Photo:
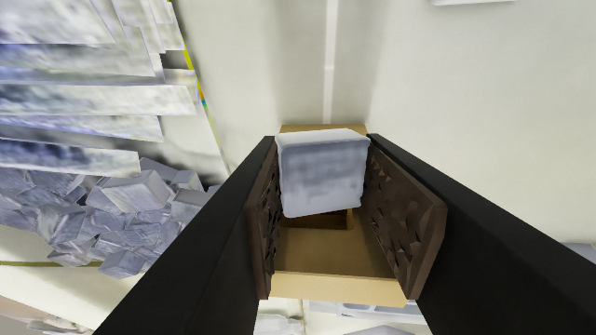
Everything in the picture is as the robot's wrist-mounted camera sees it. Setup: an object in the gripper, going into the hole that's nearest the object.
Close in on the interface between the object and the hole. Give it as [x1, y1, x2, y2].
[230, 110, 420, 300]
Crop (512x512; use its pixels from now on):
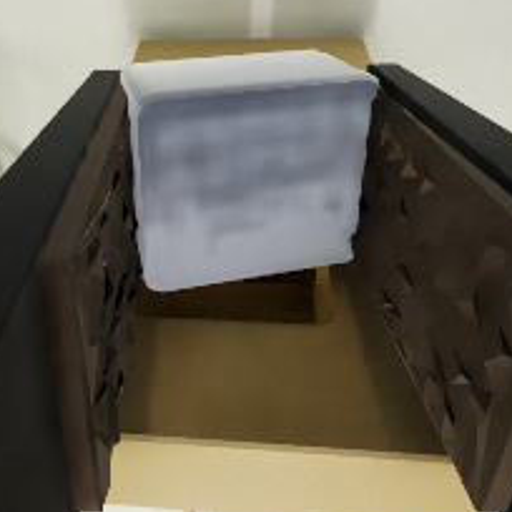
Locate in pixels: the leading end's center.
(239, 247)
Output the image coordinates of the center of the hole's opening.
(218, 266)
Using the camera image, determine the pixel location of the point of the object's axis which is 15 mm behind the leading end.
(241, 156)
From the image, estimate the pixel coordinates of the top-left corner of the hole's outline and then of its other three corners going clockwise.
(122, 217), (321, 223), (337, 326), (98, 314)
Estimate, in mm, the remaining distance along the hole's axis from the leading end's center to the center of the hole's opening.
5 mm
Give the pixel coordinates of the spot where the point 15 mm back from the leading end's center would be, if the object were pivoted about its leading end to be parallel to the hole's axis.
(241, 171)
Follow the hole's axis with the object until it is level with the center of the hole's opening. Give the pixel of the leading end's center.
(239, 266)
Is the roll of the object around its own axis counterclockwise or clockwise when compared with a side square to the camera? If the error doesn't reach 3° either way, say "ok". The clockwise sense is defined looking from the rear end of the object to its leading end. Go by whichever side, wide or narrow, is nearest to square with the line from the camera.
counterclockwise
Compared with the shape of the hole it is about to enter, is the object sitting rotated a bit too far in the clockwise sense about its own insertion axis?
No
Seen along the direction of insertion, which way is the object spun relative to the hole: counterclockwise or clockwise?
It's spun counterclockwise.
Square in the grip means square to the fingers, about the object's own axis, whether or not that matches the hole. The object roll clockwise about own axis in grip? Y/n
no
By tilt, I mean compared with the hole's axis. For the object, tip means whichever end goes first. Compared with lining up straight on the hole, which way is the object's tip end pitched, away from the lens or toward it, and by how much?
Toward the lens, 15°
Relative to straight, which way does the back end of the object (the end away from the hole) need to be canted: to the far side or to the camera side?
Camera side
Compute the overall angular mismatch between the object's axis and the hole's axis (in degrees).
15
